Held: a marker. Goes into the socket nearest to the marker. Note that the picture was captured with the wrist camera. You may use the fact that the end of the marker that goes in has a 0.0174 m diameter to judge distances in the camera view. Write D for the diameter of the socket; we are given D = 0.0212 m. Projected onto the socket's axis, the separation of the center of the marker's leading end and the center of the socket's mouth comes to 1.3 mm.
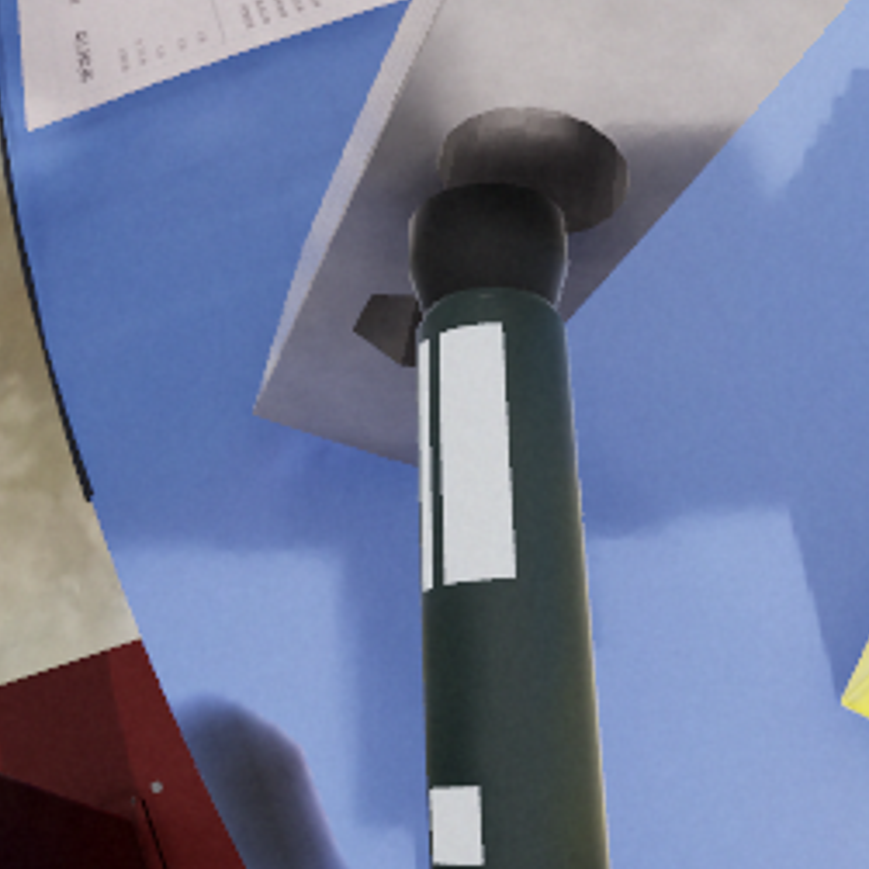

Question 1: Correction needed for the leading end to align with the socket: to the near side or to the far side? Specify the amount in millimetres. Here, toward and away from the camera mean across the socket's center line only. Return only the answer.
near side, 6 mm

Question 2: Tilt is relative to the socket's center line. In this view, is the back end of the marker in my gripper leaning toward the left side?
No

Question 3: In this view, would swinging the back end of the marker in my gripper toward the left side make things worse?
No

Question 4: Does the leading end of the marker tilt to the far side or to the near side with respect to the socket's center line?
near side

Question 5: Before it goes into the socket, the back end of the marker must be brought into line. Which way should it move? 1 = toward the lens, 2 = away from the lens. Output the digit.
1

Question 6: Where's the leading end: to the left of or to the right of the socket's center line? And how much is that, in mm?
left, 4 mm
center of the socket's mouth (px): (532, 176)
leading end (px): (486, 212)
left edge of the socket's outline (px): (436, 159)
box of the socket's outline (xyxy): [437, 107, 628, 236]
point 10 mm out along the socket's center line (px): (521, 247)
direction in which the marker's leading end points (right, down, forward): [-0.06, -0.82, 0.56]
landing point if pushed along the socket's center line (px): (487, 203)
